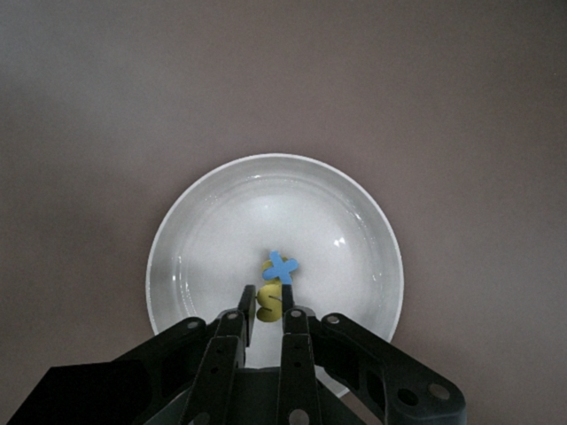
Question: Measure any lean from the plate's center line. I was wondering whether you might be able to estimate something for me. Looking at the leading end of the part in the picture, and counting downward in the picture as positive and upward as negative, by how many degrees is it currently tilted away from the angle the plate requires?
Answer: +11°
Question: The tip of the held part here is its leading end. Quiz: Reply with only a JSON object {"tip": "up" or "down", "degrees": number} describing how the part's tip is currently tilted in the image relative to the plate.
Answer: {"tip": "down", "degrees": 11}
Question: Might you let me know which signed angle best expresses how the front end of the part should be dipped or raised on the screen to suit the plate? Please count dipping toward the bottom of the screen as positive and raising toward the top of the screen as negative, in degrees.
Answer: -11°
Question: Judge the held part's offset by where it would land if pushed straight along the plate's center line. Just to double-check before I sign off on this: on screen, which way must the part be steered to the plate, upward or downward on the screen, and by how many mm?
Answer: Upward, 15.9 mm
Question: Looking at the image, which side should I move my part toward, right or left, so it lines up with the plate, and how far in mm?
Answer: Right, 4.5 mm
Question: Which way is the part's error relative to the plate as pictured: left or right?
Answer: Left
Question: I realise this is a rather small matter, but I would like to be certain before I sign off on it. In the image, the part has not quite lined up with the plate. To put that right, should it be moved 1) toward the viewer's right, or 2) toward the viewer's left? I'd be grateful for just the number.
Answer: 1
